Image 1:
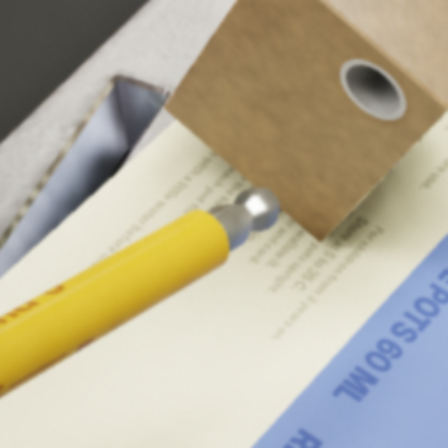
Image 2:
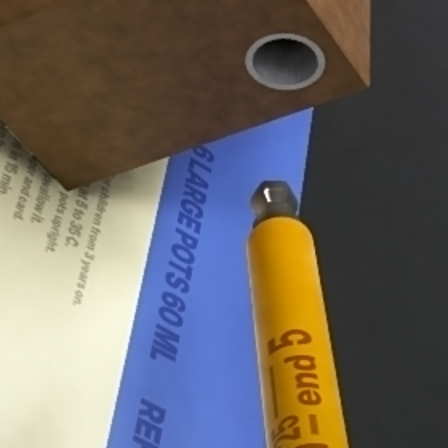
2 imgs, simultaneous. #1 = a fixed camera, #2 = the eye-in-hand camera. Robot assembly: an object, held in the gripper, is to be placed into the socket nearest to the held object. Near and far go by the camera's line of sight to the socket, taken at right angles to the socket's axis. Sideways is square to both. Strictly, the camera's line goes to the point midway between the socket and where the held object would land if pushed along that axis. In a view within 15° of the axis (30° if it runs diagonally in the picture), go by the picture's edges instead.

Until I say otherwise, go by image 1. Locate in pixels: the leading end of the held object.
[268, 202]
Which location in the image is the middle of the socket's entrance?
[372, 90]
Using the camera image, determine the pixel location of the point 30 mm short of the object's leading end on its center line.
[100, 299]
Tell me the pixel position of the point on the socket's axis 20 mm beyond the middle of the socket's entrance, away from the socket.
[287, 189]
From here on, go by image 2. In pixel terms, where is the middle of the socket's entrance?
[285, 62]
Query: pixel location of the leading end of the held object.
[272, 194]
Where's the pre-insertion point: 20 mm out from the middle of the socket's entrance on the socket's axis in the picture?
[279, 177]
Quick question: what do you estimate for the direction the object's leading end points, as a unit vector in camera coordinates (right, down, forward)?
[-0.14, -0.44, 0.89]
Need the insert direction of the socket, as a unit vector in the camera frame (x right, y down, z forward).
[-0.02, -0.71, 0.70]
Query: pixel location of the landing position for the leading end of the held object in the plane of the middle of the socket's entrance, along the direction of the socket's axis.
[280, 59]
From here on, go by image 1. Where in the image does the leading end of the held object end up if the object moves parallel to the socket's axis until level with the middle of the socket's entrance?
[367, 87]
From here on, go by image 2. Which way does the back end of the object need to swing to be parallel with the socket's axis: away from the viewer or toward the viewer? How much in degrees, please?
away, 20°
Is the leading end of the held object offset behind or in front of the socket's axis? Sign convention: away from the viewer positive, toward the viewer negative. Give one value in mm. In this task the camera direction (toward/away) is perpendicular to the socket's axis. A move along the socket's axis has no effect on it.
-0.5
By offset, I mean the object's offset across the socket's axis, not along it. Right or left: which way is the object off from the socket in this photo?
It's off to the left.
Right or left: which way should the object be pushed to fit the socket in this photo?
It should be pushed to the right.
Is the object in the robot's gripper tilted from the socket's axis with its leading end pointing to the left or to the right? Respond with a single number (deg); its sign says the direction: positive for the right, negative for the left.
-5
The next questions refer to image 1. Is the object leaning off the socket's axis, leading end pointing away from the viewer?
yes
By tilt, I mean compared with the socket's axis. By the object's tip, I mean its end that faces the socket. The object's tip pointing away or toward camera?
away
